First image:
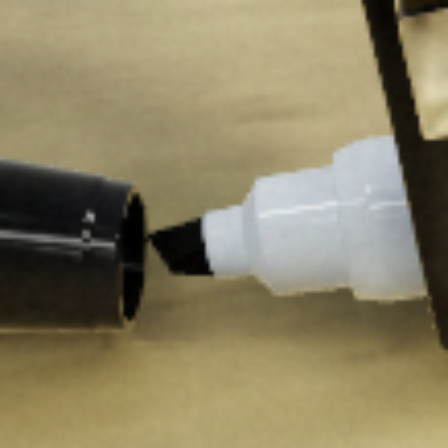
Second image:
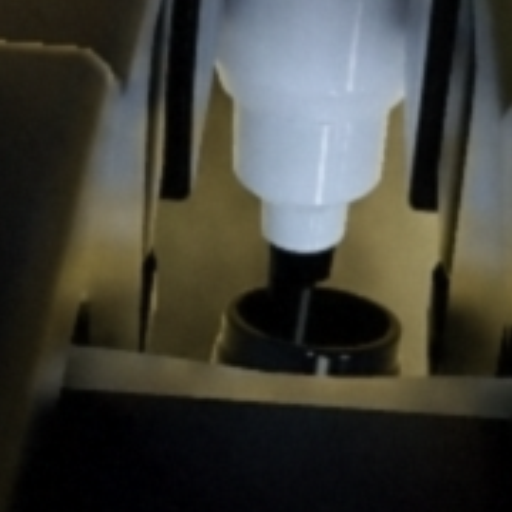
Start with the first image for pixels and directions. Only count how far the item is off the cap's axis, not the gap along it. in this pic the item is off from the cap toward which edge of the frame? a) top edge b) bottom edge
a

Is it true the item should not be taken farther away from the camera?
Yes

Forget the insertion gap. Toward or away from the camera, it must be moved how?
Toward the camera

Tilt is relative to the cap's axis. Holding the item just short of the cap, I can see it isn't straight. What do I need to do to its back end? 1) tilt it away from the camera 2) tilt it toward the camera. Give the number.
1

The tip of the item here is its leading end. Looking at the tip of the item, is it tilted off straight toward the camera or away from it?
Away

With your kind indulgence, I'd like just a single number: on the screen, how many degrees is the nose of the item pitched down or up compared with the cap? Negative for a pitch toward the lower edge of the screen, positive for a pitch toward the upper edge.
-13°

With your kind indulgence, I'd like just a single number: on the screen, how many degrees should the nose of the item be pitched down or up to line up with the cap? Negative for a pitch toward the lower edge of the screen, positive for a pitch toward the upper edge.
+13°

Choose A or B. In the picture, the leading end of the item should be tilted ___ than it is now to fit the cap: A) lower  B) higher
B
